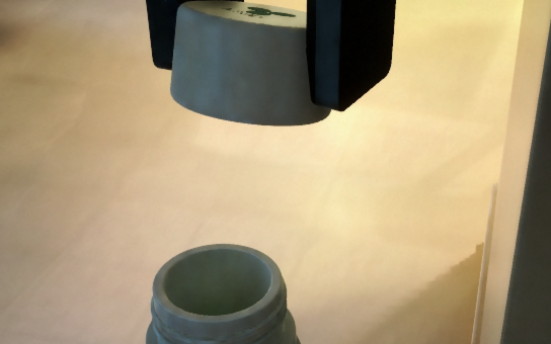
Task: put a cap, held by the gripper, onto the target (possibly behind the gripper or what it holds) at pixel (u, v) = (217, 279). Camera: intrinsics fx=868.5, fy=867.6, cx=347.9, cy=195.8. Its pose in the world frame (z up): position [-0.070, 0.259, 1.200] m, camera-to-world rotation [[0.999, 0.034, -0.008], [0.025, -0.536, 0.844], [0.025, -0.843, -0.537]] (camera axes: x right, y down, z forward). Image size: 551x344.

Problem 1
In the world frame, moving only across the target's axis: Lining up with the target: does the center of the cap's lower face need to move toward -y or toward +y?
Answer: -y
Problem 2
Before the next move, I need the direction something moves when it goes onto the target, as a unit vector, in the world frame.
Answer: [0.00, 0.00, -1.00]
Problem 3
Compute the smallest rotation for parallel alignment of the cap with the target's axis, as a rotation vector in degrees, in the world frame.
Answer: [14, -7, 0]
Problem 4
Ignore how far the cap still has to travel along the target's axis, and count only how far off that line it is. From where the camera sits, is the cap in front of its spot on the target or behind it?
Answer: behind
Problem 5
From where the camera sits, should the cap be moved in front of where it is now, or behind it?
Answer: in front
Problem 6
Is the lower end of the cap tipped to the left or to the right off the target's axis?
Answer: left
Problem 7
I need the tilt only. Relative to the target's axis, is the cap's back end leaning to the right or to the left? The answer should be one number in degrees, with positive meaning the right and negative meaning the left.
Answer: 9
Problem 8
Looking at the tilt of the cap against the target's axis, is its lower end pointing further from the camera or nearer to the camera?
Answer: nearer
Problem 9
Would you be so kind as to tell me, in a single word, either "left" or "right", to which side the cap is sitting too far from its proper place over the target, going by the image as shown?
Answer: right
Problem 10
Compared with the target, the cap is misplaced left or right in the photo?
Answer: Right
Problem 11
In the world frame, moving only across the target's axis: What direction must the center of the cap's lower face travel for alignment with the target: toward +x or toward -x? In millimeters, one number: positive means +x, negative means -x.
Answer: -5.9
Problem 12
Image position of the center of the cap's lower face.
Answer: (251, 106)
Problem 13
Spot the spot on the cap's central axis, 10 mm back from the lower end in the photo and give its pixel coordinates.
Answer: (256, 53)
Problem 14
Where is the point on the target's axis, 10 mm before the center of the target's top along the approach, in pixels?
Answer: (214, 237)
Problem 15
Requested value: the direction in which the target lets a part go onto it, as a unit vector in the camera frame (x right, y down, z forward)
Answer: [-0.02, 0.84, 0.54]
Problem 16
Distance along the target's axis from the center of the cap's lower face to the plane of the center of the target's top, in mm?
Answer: 30.9 mm
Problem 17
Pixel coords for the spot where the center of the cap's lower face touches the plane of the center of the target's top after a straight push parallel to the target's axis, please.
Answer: (256, 240)
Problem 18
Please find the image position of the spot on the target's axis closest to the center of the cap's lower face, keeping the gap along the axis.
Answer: (207, 139)
